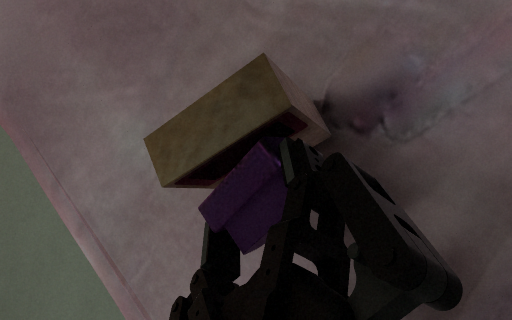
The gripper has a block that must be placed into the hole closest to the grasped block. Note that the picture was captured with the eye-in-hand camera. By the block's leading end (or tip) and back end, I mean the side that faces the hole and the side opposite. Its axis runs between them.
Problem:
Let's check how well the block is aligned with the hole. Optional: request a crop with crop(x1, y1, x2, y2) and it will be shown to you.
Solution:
crop(110, 70, 340, 300)
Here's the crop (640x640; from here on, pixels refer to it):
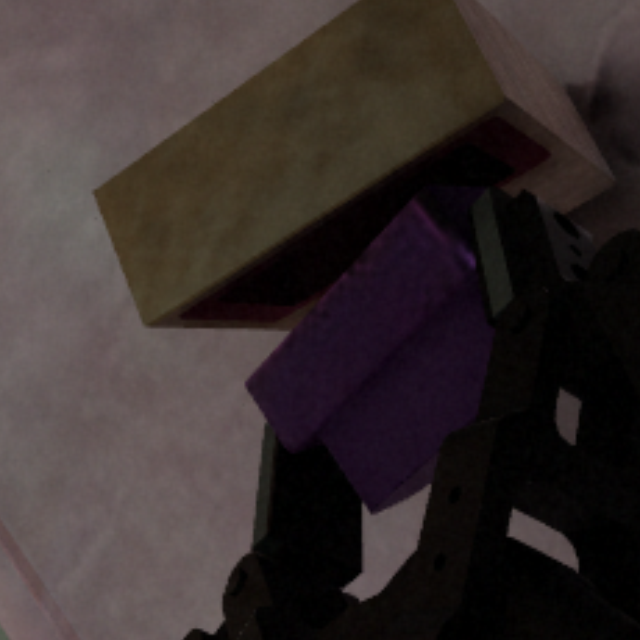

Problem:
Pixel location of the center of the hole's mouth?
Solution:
(369,234)

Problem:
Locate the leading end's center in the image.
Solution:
(370,287)

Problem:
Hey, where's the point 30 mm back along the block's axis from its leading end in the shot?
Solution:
(452,399)

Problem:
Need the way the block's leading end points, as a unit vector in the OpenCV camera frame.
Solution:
[-0.57, -0.75, 0.34]

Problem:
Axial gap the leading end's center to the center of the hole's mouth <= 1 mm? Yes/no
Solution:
no

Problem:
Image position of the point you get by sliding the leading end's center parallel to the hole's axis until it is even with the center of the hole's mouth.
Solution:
(350,244)

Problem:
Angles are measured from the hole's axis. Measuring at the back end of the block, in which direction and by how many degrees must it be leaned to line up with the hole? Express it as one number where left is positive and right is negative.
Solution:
+11°

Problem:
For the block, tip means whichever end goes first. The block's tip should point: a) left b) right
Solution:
b

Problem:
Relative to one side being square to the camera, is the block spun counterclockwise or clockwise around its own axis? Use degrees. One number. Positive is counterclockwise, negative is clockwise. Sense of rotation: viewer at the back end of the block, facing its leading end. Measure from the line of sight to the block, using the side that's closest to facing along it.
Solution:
30

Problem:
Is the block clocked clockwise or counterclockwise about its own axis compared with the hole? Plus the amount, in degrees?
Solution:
counterclockwise, 11°

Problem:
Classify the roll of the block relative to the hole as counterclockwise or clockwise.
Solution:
counterclockwise

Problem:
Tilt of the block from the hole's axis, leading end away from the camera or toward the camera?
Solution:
away

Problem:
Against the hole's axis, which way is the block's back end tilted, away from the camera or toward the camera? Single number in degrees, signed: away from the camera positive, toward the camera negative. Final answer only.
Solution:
-5
